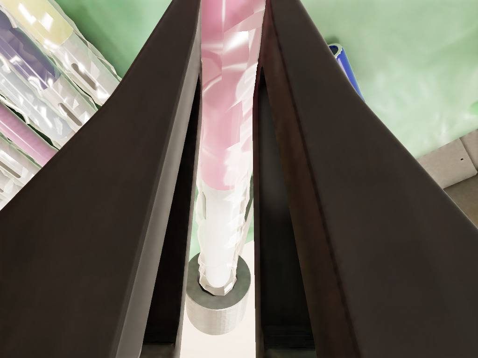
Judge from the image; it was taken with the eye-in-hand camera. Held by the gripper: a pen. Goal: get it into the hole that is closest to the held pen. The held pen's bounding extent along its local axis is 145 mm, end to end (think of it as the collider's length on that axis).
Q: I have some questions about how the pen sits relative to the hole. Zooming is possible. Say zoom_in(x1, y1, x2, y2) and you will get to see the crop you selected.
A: zoom_in(150, 160, 310, 320)
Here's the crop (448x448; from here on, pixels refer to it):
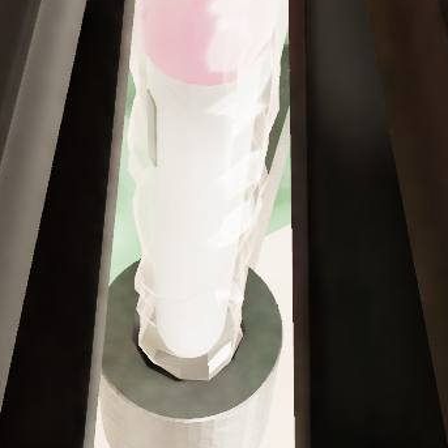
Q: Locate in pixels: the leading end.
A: (190, 333)
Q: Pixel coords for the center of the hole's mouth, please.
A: (188, 327)
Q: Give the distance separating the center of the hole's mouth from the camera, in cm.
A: 17.6 cm
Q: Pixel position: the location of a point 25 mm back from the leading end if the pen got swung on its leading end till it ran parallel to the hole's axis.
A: (193, 252)
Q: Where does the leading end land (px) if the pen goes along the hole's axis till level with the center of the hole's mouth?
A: (190, 343)
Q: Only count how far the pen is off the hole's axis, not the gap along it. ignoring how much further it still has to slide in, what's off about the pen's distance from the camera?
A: it's too close
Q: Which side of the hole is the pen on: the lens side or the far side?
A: the lens side
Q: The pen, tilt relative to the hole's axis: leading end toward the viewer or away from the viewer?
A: away
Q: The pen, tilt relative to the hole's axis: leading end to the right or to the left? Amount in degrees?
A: 0 degrees
